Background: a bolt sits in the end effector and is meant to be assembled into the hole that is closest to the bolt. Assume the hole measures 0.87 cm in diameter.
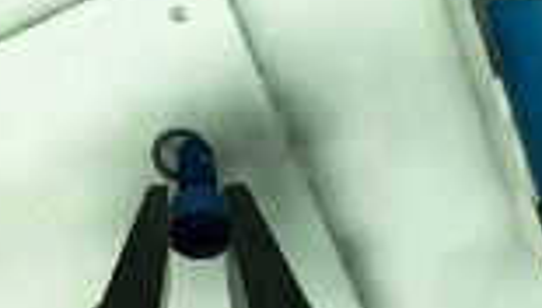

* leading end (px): (194, 153)
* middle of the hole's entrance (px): (180, 155)
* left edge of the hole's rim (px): (160, 152)
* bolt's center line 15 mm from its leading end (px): (197, 192)
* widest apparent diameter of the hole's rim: 39 px
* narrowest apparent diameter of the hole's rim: 36 px
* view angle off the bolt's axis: 33.2°
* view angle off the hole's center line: 20.0°
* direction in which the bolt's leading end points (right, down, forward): [-0.07, -0.56, 0.82]
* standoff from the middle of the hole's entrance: 0.20 cm
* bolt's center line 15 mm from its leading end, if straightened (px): (192, 177)
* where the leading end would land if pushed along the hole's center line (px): (194, 150)

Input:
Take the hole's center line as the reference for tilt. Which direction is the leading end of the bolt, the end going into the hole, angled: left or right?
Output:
left

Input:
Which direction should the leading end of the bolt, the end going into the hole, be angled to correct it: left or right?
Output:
right

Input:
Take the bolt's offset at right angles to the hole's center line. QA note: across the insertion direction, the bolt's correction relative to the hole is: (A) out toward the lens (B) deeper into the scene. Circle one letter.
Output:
B

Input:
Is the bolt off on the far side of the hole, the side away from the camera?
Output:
No

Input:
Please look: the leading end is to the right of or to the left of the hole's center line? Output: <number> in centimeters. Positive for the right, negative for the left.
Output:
0.32

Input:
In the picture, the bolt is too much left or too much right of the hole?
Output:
Too much right

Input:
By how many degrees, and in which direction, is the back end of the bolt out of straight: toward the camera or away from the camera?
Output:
12.9°, away from the camera
